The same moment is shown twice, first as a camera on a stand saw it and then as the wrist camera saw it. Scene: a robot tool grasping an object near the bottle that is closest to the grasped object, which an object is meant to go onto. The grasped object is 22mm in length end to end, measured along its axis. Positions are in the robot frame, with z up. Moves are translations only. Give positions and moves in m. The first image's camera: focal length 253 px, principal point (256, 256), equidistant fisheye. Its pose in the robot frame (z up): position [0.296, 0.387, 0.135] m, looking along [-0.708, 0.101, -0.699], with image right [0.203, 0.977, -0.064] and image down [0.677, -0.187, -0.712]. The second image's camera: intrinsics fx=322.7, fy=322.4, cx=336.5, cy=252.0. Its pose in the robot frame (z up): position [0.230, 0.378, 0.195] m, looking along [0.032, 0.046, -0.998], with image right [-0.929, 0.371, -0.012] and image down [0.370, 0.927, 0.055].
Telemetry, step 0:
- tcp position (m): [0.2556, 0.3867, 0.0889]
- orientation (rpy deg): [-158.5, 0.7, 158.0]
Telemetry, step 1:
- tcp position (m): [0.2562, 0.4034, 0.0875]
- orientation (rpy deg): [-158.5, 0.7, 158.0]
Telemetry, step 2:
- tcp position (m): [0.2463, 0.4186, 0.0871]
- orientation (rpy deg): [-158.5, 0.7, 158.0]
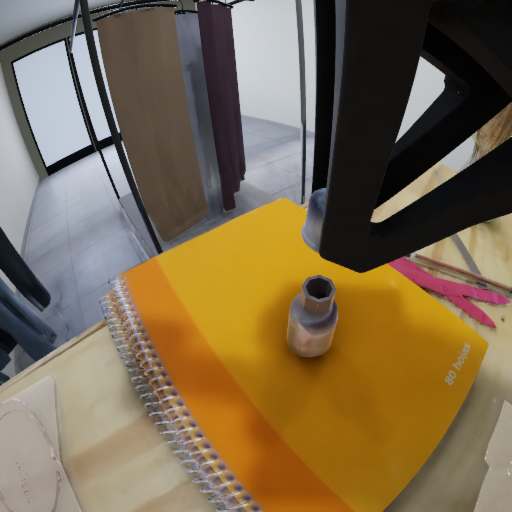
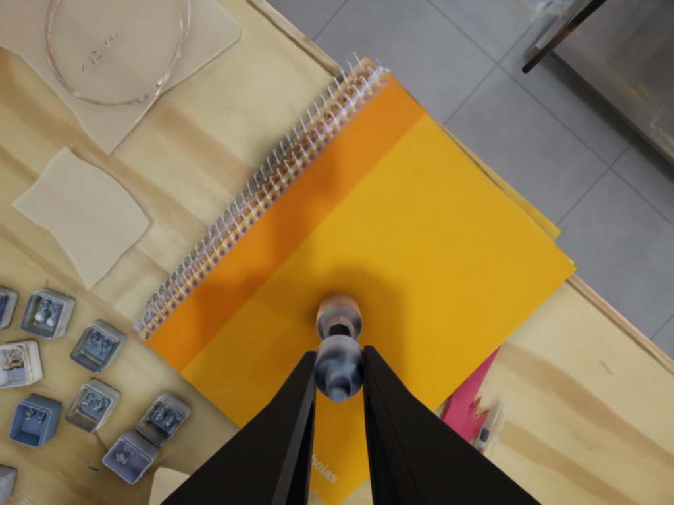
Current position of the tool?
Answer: [0.2463, 0.4186, 0.0871]

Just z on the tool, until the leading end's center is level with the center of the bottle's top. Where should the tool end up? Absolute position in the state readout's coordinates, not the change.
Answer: [0.2463, 0.4186, 0.0634]
